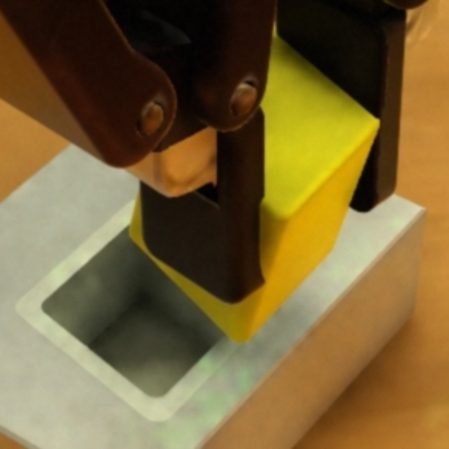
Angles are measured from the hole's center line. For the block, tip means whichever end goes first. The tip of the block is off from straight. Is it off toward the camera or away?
away
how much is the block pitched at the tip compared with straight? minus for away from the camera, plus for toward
-8.9°
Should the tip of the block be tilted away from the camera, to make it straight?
No
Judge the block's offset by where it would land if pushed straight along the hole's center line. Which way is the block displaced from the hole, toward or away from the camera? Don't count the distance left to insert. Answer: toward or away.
away
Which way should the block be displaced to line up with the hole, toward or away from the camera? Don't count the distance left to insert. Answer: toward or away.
toward
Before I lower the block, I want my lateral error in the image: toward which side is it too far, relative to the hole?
The right.
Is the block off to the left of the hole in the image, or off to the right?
It's off to the right.
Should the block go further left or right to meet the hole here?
left
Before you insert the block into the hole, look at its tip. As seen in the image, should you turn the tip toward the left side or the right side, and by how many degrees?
The right side, 8.9 degrees
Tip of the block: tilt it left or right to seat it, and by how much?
Right by 8.9°
